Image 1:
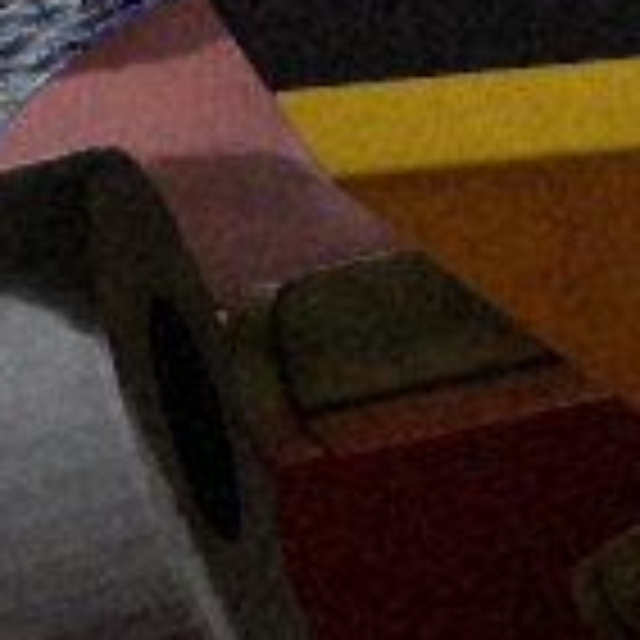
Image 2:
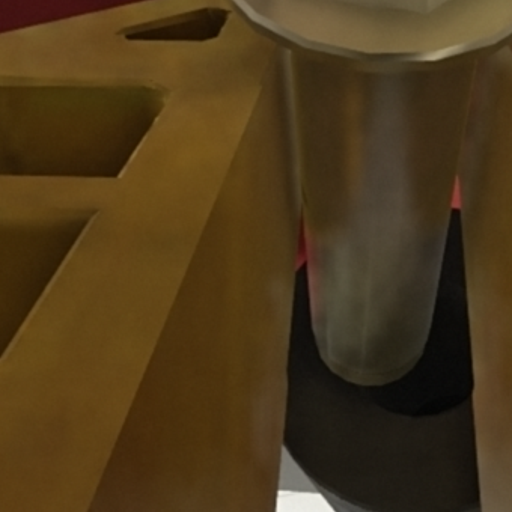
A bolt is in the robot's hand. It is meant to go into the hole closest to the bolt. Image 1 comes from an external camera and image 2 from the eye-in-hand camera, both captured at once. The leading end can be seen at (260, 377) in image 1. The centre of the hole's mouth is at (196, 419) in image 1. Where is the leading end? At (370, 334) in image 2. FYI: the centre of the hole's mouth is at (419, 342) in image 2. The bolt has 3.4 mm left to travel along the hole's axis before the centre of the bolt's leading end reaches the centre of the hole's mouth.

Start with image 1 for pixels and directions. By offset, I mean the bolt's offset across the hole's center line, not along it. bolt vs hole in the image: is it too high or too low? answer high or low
high
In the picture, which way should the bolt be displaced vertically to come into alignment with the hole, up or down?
Down
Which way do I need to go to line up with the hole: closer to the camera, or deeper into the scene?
Closer to the camera.
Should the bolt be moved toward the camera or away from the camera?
toward the camera
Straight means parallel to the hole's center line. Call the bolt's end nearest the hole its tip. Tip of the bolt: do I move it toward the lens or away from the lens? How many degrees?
Toward the lens, 11°
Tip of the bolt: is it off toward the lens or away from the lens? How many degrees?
Away from the lens, 11°
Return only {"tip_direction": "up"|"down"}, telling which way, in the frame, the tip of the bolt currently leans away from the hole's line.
{"tip_direction": "up"}
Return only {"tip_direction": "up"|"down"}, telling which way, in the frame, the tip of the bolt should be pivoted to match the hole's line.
{"tip_direction": "down"}
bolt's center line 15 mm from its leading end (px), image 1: (501, 323)
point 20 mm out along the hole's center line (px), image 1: (534, 330)
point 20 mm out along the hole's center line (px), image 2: (386, 243)
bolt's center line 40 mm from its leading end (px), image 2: (382, 71)
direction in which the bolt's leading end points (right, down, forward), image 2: [-0.02, 0.58, 0.81]
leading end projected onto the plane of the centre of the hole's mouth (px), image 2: (376, 348)
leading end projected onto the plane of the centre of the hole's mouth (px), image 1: (203, 392)
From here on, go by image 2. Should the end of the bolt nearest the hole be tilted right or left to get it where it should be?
right
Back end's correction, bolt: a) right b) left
b
